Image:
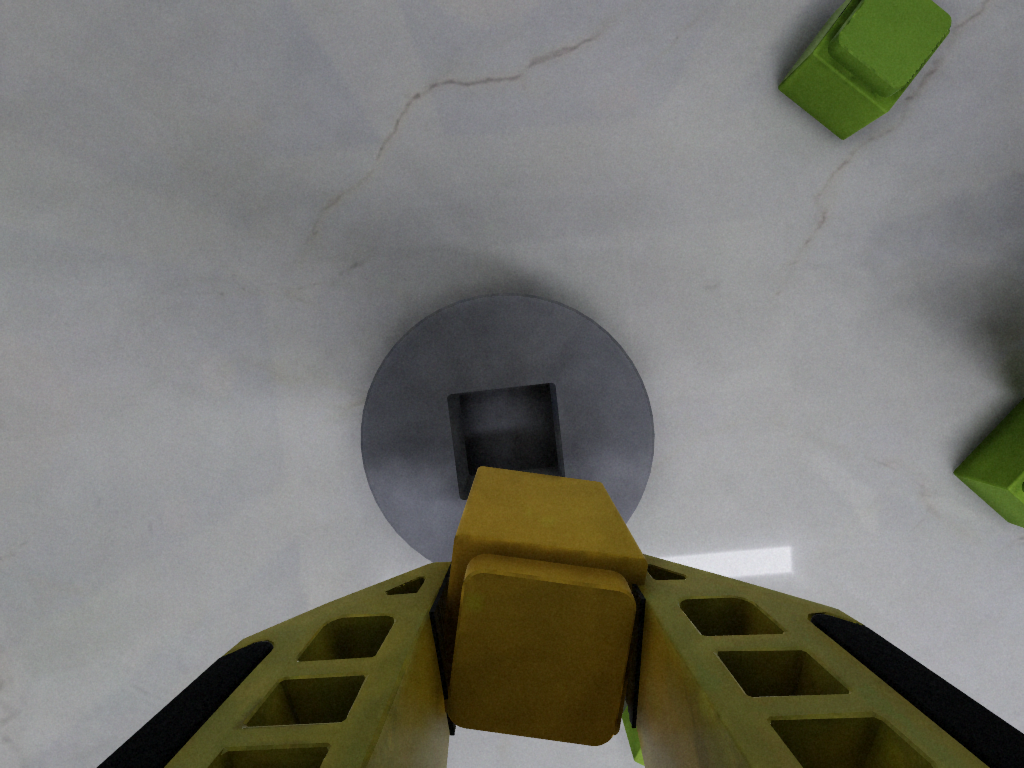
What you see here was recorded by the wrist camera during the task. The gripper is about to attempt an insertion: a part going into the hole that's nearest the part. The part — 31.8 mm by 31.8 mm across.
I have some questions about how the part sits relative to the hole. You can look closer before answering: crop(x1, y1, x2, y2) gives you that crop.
crop(310, 270, 800, 760)
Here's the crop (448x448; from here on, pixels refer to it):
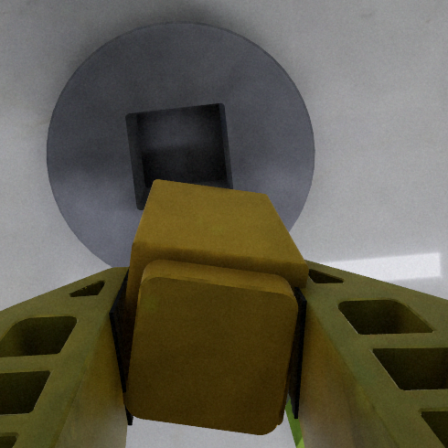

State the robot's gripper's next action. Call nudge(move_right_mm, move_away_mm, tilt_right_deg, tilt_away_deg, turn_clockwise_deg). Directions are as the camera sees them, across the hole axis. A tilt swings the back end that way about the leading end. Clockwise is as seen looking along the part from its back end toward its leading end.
nudge(-6.6, -18.3, 1, -1, -14)

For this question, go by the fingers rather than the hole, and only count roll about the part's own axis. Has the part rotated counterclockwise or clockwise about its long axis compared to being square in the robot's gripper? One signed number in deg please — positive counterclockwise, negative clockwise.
-10

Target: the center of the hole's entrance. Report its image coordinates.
[180, 157]

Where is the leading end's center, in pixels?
[203, 241]

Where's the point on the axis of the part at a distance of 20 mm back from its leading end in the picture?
[205, 280]

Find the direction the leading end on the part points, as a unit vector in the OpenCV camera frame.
[0.02, -0.10, 0.99]

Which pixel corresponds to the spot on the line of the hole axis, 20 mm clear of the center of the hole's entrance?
[178, 172]

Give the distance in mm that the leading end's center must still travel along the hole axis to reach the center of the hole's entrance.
Unclear from nearly end-on: probably 17 to 31 mm. A side view would help.

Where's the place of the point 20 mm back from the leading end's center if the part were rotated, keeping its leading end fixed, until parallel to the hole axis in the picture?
[206, 279]

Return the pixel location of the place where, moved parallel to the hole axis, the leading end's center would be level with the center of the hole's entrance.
[200, 210]

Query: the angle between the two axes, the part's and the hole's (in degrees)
1
